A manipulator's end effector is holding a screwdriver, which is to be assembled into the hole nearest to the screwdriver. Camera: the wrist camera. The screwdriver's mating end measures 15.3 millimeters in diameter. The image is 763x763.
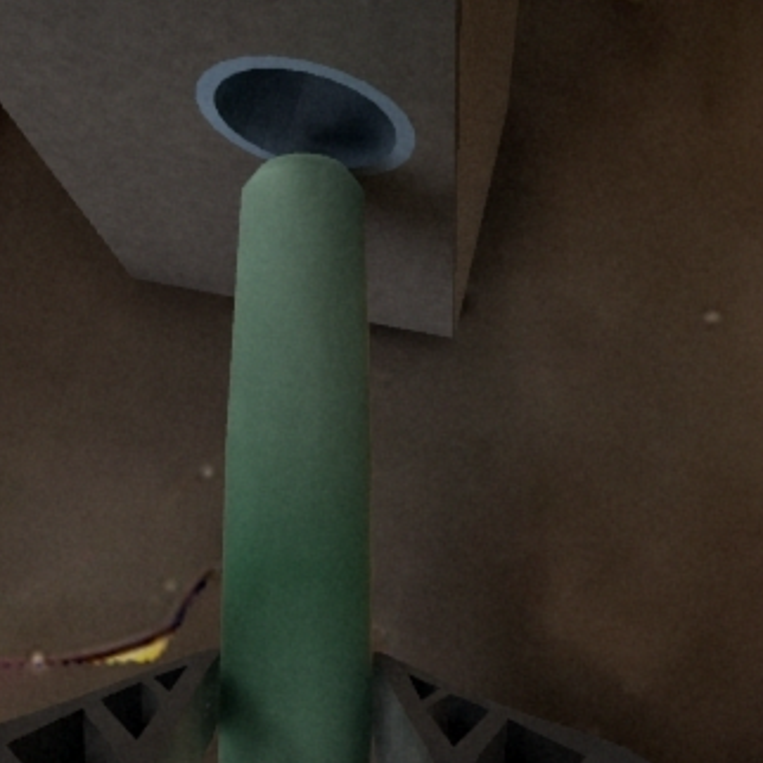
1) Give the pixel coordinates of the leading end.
x=303, y=166

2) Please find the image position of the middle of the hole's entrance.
x=304, y=121

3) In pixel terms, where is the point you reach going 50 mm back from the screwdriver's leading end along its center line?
x=295, y=603

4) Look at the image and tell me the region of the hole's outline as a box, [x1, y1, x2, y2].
[213, 67, 396, 168]

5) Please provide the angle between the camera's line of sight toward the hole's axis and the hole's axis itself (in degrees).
63.1°

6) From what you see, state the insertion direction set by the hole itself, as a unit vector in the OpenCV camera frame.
[0.24, -0.96, 0.16]

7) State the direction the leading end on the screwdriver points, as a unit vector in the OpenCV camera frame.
[0.02, -0.98, 0.18]

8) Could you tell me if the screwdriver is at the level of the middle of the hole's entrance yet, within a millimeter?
yes

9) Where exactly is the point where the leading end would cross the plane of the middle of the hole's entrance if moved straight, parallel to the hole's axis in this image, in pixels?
x=305, y=159

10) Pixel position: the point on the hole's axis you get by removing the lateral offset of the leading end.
x=302, y=129

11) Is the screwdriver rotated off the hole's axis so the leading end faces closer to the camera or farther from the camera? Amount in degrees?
farther, 2.4°

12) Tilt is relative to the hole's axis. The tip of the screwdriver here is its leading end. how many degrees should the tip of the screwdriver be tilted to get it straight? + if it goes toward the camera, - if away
+2.4°

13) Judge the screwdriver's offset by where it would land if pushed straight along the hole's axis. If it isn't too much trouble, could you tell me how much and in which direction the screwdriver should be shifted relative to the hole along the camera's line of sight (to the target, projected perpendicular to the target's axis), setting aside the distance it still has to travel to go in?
9 mm toward the camera

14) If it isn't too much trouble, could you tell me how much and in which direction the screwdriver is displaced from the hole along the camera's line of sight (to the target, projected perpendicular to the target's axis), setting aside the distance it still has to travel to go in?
9 mm away from the camera

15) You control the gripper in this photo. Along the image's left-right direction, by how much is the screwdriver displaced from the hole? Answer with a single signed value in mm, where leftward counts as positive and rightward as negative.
-1 mm

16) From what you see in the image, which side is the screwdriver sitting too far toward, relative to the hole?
The right
